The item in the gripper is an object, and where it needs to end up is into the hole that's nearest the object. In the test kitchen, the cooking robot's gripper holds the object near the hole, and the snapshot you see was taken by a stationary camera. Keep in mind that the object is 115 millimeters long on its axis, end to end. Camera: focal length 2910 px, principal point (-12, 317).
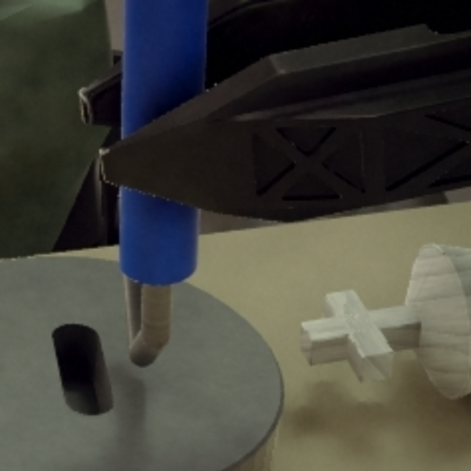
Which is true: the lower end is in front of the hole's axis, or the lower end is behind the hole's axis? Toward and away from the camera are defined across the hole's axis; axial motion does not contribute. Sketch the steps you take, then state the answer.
Lower end at (142, 364), hole at (82, 368)
Gap along the axis ≈ 3.2 mm
Pushed straight in, it lands at (140, 379)
Its miss has a component of 3.5 px toward the viewer
Scale that way ≈ 3.38 px/mm
Offset = 3.5 / 3.38 = 1.0 mm
Final answer: in front

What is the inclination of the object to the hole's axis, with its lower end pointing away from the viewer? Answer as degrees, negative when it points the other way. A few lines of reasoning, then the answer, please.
If it were straight, the object would be seen about 54° from end-on
It's seen about 54° from end-on
Its top leans 54 - 54 = 0°
Final answer: 0

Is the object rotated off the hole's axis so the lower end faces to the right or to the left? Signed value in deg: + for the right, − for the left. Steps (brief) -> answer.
Lower end at (142, 364)
50 mm back along its center line: (149, 117)
If it were straight, that would be at (174, 119)
The difference has a component of 25.4 px to the left
At about 6.1 px/mm, that's 25.4 / 6.1 = 4.2 mm
Its top leans asin(4.2 / 50) = 5° that way, so its lower end points to the right
Final answer: 5

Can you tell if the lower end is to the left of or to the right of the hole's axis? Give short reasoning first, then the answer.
Lower end at (142, 364), hole at (82, 368)
Gap along the axis ≈ 3.2 mm
Pushed straight in, it lands at (140, 379)
Its miss has a component of 58.8 px to the right
Scale that way ≈ 5.72 px/mm
Offset = 58.8 / 5.72 = 10.3 mm
Final answer: right

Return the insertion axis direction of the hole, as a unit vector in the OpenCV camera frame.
[-0.07, 0.81, 0.58]

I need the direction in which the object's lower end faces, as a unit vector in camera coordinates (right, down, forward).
[0.01, 0.82, 0.57]
